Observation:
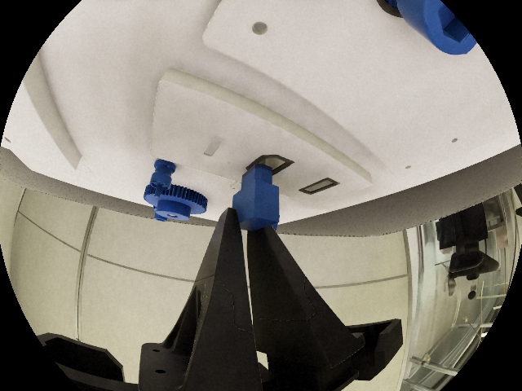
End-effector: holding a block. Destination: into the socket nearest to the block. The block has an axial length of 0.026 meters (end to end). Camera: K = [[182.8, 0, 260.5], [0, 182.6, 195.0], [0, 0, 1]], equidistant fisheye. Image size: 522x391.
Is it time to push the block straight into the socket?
Not yet. Swing the block's rear end 3° away from the camera, pivoting on its leading end. Move the block 5.3 mm right and 2.4 mm toward the camera. Then guide it straight in.
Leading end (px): [255, 172]
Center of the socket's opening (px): [266, 167]
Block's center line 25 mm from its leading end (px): [253, 222]
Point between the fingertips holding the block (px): [245, 214]
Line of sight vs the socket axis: 60°
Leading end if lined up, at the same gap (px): [266, 170]
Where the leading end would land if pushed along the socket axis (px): [255, 168]
